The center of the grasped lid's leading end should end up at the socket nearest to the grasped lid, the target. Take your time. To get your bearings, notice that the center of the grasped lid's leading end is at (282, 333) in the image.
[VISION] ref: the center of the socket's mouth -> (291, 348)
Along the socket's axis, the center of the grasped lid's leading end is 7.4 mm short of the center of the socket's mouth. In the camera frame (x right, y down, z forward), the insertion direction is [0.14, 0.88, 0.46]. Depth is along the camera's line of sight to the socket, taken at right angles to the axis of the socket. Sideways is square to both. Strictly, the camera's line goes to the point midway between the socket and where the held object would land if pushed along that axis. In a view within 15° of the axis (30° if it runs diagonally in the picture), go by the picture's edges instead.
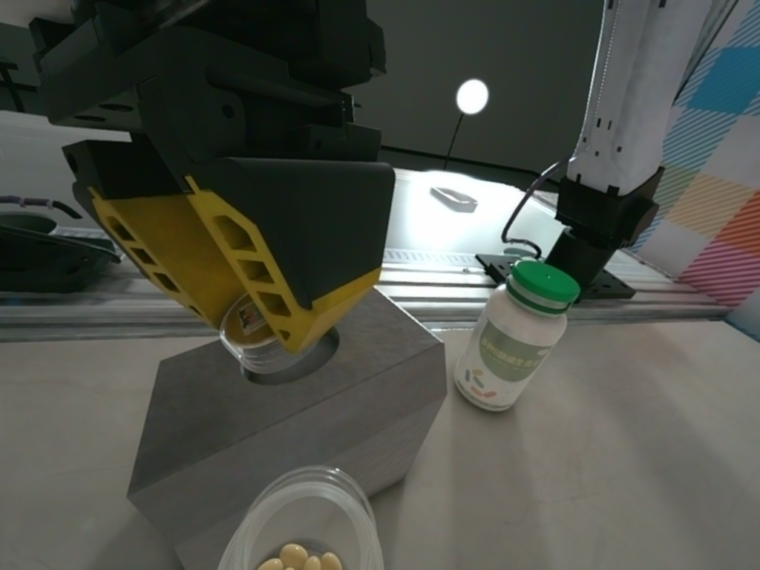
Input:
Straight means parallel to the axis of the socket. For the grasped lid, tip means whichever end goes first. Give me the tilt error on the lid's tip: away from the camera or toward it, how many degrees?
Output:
Away from the camera, 10°

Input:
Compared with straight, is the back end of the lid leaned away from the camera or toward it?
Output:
Toward the camera

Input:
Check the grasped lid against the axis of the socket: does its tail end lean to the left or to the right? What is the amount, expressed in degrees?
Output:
12 degrees left

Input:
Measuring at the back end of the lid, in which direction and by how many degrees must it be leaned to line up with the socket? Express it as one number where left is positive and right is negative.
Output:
-12°

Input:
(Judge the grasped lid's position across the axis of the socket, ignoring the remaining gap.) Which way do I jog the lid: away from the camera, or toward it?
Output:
toward

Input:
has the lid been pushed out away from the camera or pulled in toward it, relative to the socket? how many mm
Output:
pushed out away from the camera, 2.1 mm

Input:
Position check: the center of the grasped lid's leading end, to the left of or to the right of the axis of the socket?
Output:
Left

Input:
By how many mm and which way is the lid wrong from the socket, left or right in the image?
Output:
1.2 mm left

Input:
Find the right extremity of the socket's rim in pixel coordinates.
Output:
(337, 330)

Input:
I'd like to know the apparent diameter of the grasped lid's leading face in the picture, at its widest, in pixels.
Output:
97

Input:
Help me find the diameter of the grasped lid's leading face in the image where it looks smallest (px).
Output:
59

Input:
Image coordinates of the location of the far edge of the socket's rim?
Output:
(283, 325)

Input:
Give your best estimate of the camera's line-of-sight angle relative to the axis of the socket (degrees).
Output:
56

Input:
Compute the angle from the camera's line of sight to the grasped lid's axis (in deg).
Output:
50

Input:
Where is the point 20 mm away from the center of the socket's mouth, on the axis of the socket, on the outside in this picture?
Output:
(277, 309)

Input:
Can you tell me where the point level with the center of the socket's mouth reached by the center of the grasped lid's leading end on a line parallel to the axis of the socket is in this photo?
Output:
(287, 346)
